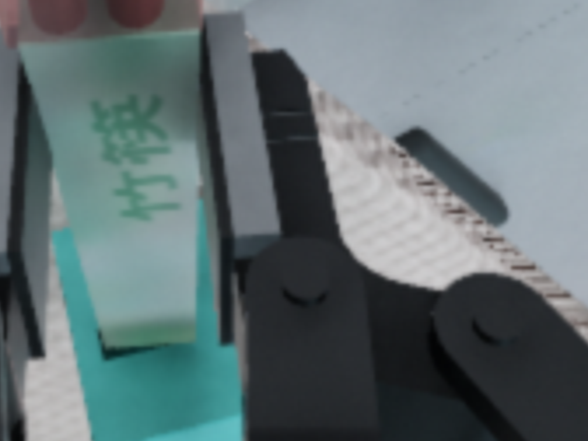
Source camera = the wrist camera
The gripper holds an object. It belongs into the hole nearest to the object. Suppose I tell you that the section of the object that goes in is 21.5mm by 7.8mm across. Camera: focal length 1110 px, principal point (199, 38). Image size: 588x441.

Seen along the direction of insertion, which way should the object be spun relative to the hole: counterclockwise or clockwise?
It should be spun counterclockwise.
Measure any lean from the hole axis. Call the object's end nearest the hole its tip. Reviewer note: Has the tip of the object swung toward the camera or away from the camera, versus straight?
The tip has swung 12° away from the camera.
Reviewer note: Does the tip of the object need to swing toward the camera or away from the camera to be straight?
The tip needs to swing 12° toward the camera.
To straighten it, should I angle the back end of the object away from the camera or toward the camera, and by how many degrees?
Away from the camera, 12 degrees
